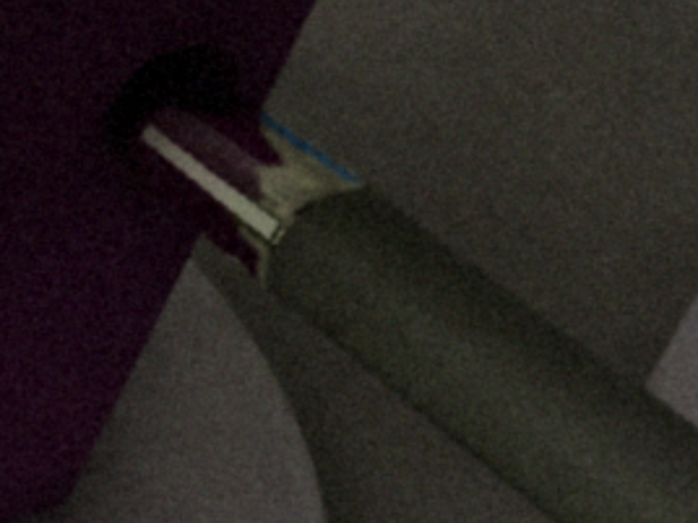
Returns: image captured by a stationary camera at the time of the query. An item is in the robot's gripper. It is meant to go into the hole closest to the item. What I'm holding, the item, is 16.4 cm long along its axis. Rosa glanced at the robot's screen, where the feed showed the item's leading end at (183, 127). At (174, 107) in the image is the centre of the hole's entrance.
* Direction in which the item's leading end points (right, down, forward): [-0.68, -0.56, 0.46]
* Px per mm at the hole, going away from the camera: 6.1
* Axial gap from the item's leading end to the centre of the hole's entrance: 1.0 mm
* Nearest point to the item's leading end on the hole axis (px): (182, 113)
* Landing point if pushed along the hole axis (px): (175, 121)
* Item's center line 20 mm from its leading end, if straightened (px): (358, 260)
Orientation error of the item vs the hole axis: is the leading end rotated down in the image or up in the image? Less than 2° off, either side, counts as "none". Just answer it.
none
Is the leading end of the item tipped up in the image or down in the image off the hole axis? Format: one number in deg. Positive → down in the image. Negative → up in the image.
-1.3
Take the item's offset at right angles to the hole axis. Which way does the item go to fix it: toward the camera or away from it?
Toward the camera, 1.5 mm.
